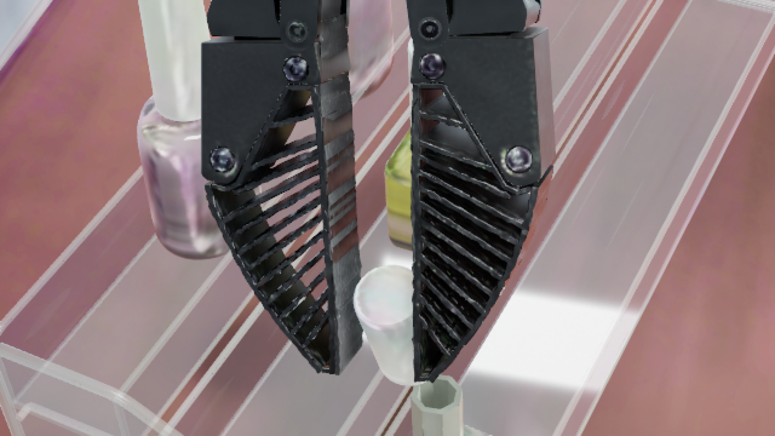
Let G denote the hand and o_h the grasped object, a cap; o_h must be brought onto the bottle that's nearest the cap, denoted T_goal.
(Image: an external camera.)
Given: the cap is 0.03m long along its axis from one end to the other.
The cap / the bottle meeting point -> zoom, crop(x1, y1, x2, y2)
crop(270, 170, 520, 420)
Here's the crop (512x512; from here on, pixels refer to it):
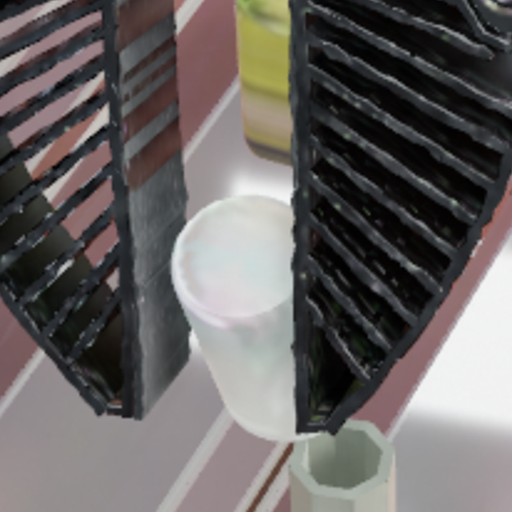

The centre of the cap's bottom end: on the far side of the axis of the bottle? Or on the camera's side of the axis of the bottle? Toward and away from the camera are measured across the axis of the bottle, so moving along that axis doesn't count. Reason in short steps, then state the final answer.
Bottom at (290, 376), bottle at (342, 457)
Gap along the axis ≈ 8.3 mm
Pushed straight on, it lands at (293, 422)
Its miss has a component of 37.0 px away from the camera
Scale that way ≈ 6.81 px/mm
Offset = 37.0 / 6.81 = 5.4 mm
Answer: far side

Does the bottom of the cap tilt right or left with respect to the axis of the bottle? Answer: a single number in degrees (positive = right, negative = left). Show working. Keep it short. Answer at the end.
Bottom at (290, 376)
30 mm back along its center line: (242, 255)
If it were straight, that would be at (281, 193)
The difference has a component of 41.2 px left
At about 9.5 px/mm, that's 41.2 / 9.5 = 4.3 mm
Its tail end leans asin(4.3 / 30) = 8° that way, so its bottom points right
Answer: 8

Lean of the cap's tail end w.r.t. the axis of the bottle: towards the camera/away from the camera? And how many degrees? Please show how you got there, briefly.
Bottom at (290, 376)
30 mm back along its center line: (242, 255)
If it were straight, that would be at (281, 193)
The difference has a component of 52.2 px towards the camera
At about 6.9 px/mm, that's 52.2 / 6.9 = 7.6 mm
Its tail end leans asin(7.6 / 30) = 15° that way, so its bottom points away from the camera
Answer: 15° towards

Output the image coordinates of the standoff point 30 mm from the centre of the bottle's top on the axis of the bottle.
(336, 281)

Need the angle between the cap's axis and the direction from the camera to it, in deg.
27

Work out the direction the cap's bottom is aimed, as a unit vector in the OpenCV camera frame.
[0.18, 0.50, 0.85]
